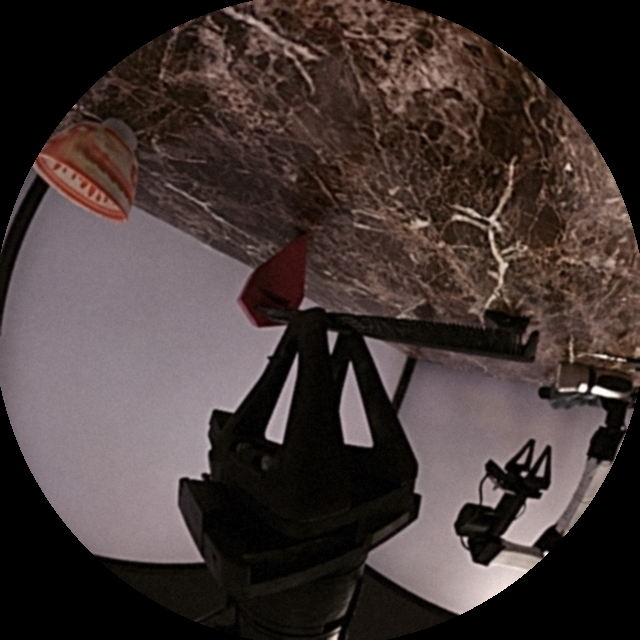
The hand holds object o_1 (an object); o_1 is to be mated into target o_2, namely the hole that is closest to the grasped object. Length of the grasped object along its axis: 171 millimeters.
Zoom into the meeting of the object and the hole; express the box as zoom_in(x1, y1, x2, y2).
zoom_in(210, 260, 310, 360)
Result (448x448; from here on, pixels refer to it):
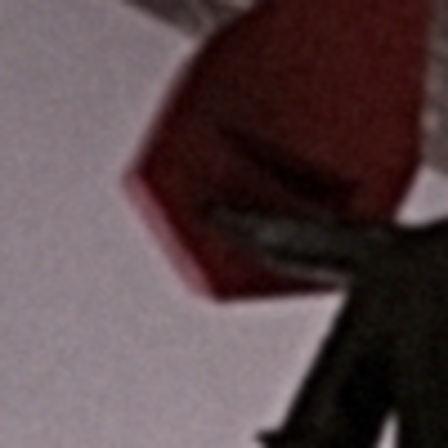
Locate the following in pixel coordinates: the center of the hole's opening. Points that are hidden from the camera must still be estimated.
[286, 166]
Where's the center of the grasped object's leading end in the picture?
[244, 238]
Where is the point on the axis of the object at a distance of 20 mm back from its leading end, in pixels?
[291, 243]
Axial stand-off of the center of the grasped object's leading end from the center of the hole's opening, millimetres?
Unclear from this far: roughly 0 to 12 mm. A closer look would settle it.
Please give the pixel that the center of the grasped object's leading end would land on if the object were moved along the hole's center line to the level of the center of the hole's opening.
[241, 238]
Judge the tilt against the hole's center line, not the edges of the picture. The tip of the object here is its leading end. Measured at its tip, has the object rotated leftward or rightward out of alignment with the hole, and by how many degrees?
Leftward, 9.5°
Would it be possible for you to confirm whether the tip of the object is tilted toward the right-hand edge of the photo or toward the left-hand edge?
It is tilted toward the left-hand edge.
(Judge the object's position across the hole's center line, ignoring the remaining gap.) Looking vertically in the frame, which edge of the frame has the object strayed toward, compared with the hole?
The bottom edge
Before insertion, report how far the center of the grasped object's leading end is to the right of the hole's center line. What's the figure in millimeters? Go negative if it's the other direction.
-8.5
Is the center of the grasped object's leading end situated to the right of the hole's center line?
No
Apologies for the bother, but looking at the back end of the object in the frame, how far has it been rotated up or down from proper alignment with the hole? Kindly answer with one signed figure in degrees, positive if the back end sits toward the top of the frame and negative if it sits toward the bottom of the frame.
-2.0°
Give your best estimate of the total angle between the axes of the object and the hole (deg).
9.7 degrees
